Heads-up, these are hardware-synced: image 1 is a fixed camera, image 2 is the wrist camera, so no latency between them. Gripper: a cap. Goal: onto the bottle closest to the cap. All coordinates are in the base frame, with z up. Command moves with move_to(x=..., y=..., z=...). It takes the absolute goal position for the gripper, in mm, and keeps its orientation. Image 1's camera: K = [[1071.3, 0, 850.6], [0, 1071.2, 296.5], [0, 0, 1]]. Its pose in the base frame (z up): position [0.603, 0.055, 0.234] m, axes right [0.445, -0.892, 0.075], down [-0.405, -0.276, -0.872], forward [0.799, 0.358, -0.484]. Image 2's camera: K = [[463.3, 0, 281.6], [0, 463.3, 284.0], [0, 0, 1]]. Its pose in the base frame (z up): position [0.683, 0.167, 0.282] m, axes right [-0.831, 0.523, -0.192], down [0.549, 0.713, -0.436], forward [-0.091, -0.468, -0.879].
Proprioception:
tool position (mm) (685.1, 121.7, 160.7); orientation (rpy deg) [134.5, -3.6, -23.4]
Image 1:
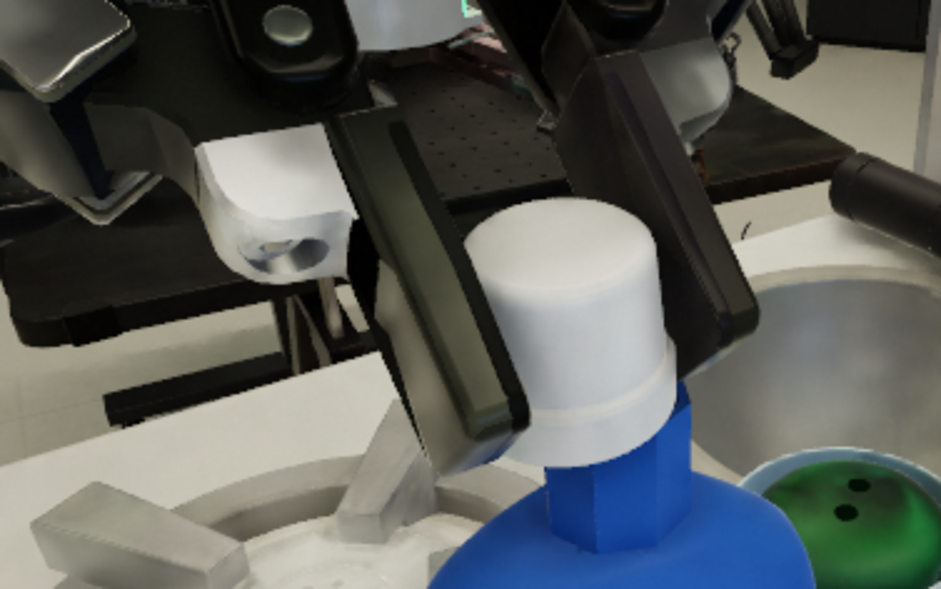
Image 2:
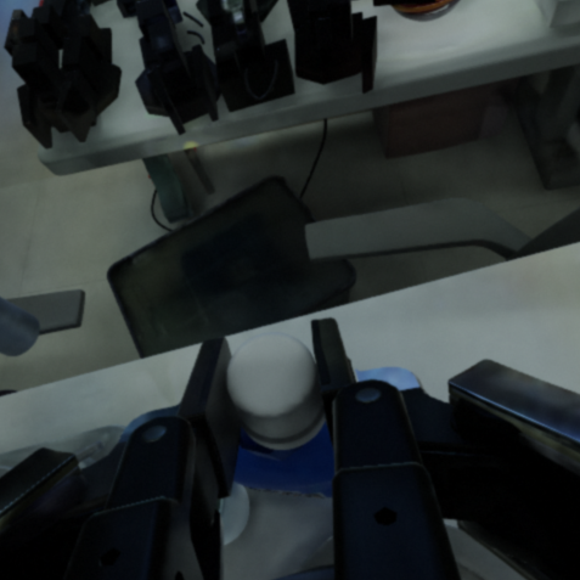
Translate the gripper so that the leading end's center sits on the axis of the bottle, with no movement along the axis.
move_to(x=692.0, y=121.0, z=160.7)
